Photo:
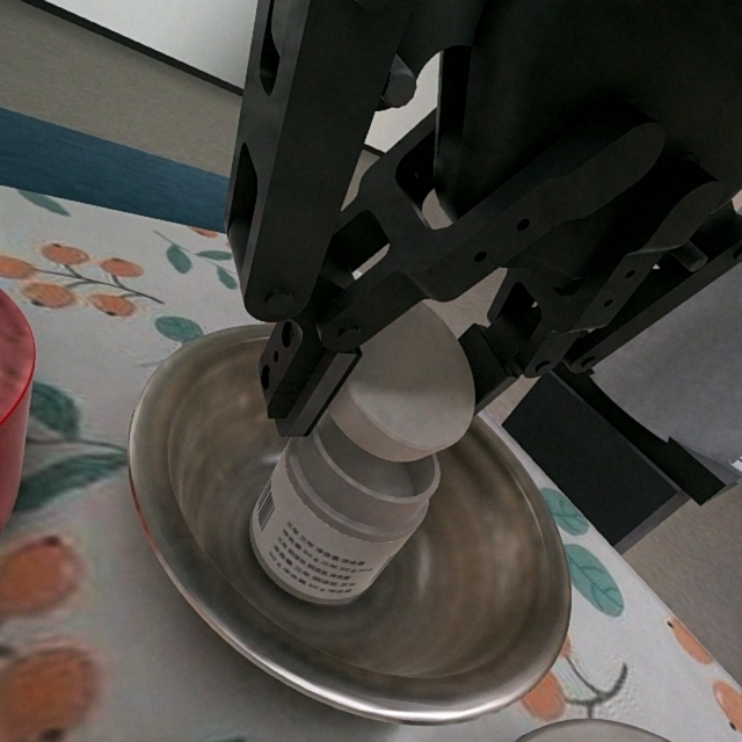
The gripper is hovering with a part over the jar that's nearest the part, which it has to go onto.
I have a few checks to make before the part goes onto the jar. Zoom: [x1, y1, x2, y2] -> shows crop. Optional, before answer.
[220, 230, 570, 580]
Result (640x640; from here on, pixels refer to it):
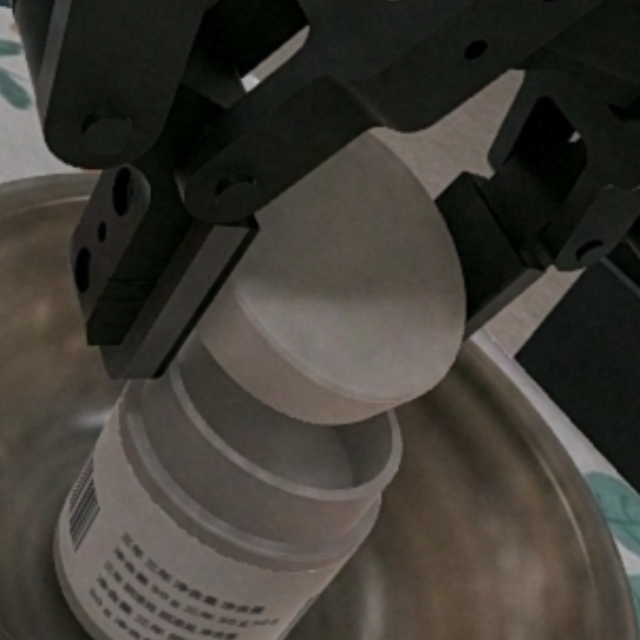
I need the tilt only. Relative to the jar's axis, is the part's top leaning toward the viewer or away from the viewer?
toward
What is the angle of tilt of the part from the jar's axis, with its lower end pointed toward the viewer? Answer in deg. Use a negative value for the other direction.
-18
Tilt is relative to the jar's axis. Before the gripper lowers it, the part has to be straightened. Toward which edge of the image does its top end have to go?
Left
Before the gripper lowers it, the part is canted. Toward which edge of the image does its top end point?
Right
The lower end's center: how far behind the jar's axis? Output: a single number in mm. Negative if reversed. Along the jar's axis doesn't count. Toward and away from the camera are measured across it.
+9.2
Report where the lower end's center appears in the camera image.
(303, 274)
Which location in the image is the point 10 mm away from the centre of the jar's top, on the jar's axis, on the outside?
(317, 348)
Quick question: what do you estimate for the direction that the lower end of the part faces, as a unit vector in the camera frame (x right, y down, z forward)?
[-0.57, 0.41, 0.71]
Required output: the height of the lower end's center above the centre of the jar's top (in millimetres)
14.9 mm
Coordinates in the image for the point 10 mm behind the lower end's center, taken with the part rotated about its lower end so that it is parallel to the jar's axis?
(332, 227)
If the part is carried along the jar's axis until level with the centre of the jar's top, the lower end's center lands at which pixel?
(264, 338)
